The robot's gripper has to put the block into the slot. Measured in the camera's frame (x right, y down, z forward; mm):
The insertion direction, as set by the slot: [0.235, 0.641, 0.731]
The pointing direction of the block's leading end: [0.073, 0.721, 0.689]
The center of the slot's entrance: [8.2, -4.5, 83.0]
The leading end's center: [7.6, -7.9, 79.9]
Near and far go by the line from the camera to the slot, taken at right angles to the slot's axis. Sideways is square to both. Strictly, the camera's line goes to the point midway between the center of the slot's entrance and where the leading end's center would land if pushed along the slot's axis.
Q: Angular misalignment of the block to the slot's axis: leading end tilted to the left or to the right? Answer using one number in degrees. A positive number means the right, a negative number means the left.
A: -10
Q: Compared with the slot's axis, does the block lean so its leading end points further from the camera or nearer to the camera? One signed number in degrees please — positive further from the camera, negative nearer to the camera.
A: -4
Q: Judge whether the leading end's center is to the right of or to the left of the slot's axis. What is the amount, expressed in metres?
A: right, 0.0005 m
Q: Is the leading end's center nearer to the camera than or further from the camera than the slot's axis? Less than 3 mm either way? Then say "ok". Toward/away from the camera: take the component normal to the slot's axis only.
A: ok
